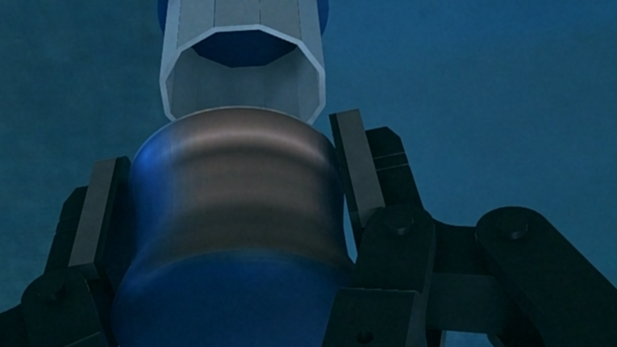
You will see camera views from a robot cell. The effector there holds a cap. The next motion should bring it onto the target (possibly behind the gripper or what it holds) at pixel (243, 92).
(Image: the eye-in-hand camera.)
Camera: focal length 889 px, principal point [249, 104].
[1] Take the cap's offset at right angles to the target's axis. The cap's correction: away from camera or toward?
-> Toward the camera.
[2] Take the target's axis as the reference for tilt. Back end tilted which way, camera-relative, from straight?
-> Away from the camera.
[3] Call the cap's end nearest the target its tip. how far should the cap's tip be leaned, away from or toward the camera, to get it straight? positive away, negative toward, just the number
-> +4°
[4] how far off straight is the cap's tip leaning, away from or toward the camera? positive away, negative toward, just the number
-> -4°
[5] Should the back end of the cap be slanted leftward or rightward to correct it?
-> It should be slanted leftward.
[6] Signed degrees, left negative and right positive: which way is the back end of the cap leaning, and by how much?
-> +2°
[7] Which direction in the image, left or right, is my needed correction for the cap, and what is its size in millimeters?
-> Right, 2 mm
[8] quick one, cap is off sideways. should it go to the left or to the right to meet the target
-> to the right
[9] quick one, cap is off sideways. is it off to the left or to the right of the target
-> to the left
